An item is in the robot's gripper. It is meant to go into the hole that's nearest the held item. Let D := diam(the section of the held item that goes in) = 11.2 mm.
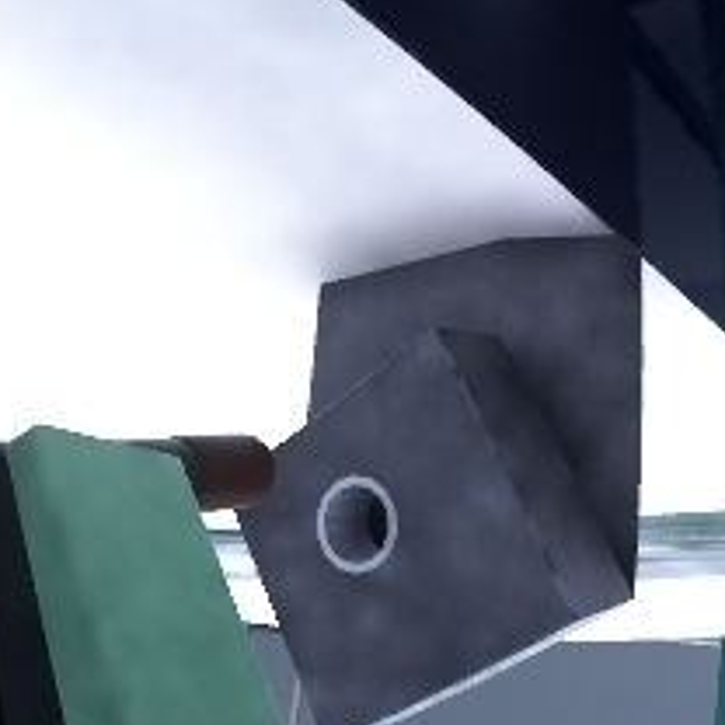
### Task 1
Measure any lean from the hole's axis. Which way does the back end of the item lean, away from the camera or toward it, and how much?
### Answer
Toward the camera, 10 degrees.
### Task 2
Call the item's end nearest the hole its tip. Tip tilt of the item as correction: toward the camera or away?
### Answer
As correction, the tip should be tilted 10° toward the camera.
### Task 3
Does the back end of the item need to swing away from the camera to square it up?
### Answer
Yes
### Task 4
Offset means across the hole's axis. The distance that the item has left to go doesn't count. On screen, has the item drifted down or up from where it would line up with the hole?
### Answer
Up
